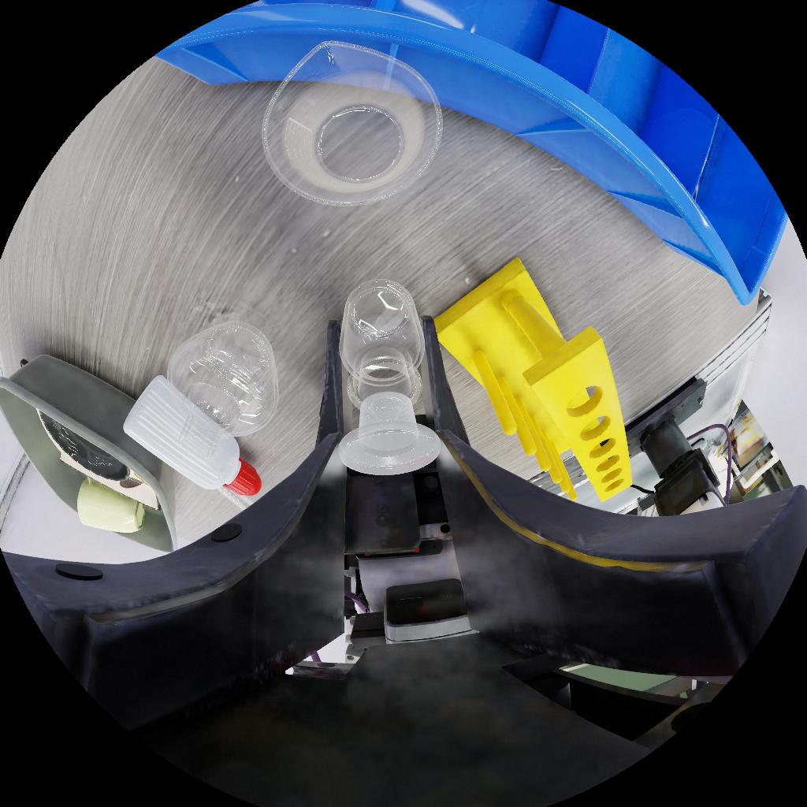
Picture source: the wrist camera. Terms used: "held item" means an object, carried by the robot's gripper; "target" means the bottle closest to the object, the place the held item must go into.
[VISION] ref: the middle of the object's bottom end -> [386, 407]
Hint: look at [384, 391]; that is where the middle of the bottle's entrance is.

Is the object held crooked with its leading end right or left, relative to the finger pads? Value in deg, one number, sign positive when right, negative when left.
0
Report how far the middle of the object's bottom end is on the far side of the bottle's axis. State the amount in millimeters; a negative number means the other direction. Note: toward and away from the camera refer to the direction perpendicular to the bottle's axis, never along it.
0.1
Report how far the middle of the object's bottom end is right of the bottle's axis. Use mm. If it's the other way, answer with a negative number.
0.2
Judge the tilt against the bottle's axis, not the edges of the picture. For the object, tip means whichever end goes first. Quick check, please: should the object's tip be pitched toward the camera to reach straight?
No
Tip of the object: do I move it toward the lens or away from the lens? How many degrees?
Away from the lens, 9°
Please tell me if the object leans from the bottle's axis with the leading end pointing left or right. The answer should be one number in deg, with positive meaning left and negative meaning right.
0
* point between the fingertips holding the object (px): [387, 428]
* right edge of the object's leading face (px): [412, 405]
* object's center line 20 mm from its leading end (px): [389, 450]
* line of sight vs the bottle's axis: 42 degrees
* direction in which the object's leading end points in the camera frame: [-0.09, -0.81, 0.58]
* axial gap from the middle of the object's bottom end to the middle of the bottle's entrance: 9.8 mm
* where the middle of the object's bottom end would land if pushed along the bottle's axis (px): [385, 391]
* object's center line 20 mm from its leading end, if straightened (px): [389, 446]
